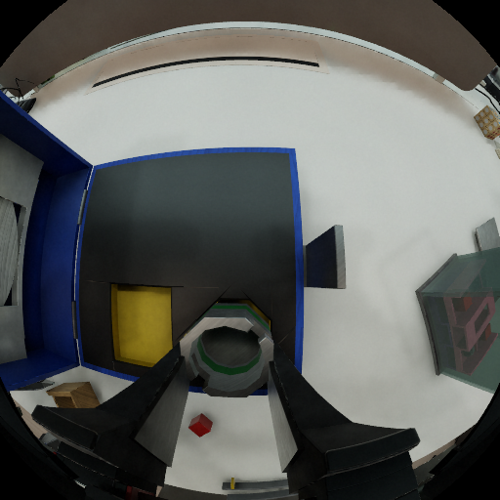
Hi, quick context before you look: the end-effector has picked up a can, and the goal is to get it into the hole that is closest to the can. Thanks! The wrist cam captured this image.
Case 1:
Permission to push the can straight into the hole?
Not yet. Tilt the can's tail end 2 deg to the left and 6 deg nearer to the camera, pivoting on its leading end. Then push it straight in.
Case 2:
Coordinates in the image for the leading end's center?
[231, 337]
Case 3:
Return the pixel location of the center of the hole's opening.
[233, 335]
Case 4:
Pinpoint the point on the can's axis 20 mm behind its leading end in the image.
[228, 352]
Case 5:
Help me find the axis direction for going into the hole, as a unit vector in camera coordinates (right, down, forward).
[0.01, 0.15, 0.99]
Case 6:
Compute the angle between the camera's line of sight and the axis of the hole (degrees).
15 deg
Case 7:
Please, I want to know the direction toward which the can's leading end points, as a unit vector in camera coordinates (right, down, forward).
[0.00, 0.04, 1.00]
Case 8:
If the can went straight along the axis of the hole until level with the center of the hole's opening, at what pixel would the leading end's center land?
[232, 335]
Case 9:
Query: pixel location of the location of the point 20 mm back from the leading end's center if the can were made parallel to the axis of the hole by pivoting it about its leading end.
[228, 348]
